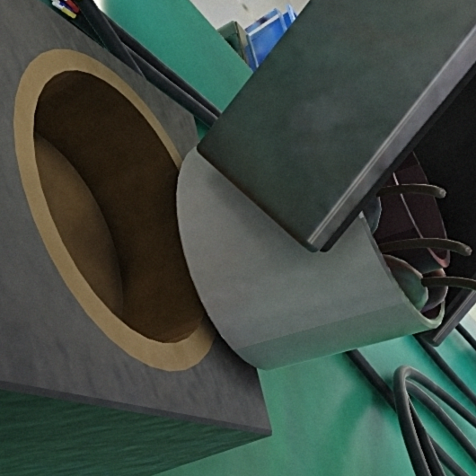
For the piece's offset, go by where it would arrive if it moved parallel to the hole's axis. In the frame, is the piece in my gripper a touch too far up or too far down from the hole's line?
down
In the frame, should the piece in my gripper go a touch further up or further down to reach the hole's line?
up
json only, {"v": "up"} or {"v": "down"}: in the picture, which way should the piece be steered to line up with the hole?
{"v": "up"}
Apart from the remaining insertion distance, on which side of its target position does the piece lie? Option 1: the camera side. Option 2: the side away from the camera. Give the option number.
2
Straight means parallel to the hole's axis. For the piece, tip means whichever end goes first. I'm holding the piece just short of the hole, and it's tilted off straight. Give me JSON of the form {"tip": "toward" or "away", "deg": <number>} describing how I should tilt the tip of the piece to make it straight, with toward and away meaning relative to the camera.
{"tip": "toward", "deg": 3.9}
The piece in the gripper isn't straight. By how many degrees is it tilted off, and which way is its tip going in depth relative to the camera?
3.9°, tip away from the camera
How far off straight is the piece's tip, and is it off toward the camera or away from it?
3.9°, away from the camera
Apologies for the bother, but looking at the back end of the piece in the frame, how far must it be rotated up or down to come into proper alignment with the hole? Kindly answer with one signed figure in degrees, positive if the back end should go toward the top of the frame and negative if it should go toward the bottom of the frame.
+4.0°
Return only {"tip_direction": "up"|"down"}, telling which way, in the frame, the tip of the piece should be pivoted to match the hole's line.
{"tip_direction": "down"}
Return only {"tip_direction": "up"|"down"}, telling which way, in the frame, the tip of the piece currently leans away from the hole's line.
{"tip_direction": "up"}
